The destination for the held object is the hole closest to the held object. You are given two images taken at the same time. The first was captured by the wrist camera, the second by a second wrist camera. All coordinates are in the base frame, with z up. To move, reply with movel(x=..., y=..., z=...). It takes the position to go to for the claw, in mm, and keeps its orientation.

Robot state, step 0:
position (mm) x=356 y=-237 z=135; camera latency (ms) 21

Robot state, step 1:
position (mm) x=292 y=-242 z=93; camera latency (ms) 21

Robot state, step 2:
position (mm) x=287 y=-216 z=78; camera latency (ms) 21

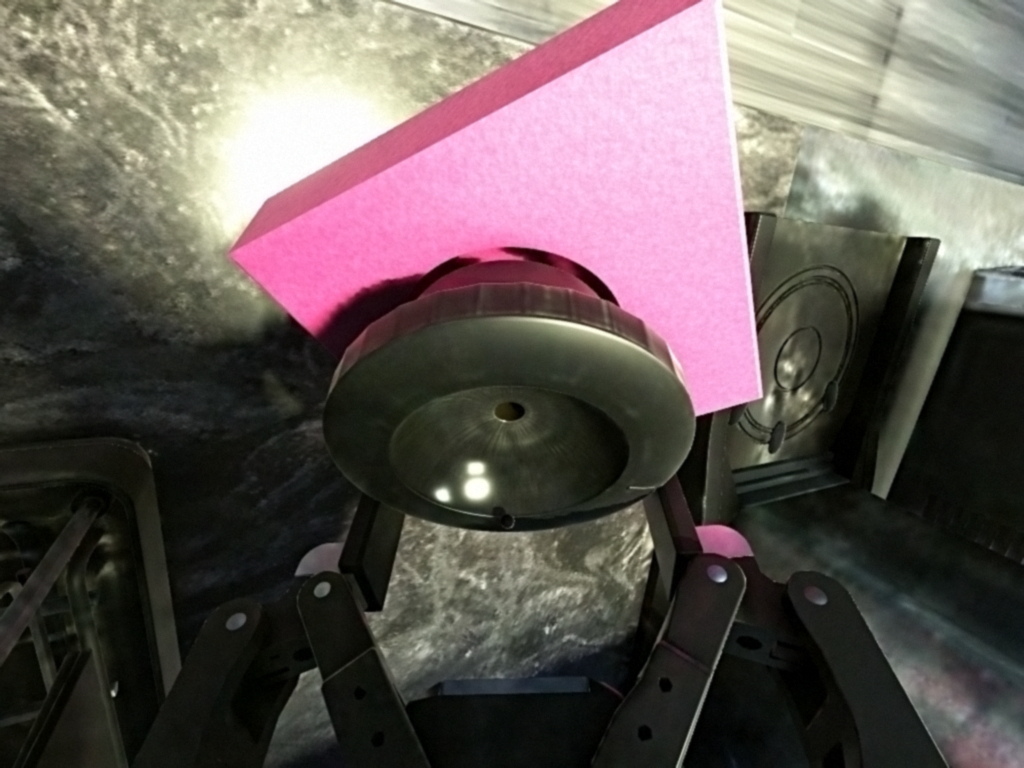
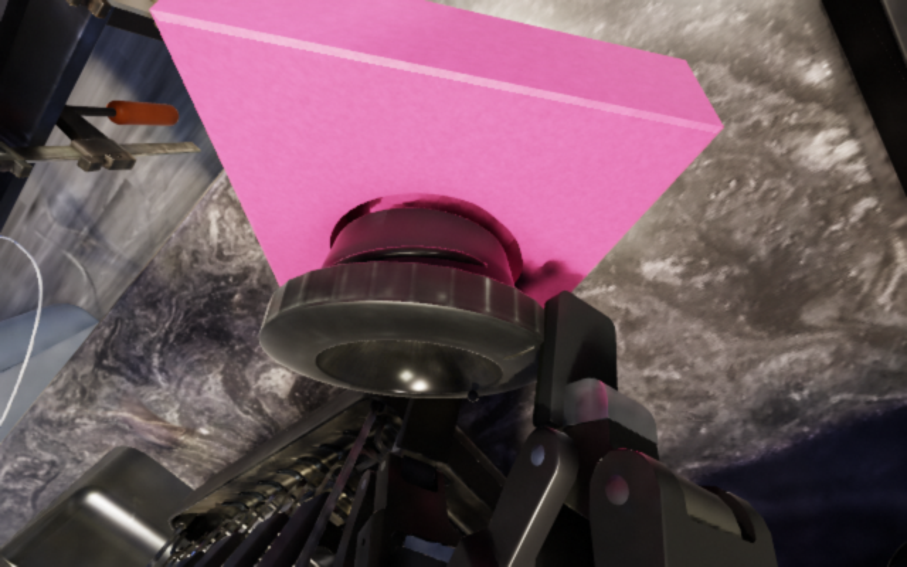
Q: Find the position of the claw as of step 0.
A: x=356 y=-237 z=135
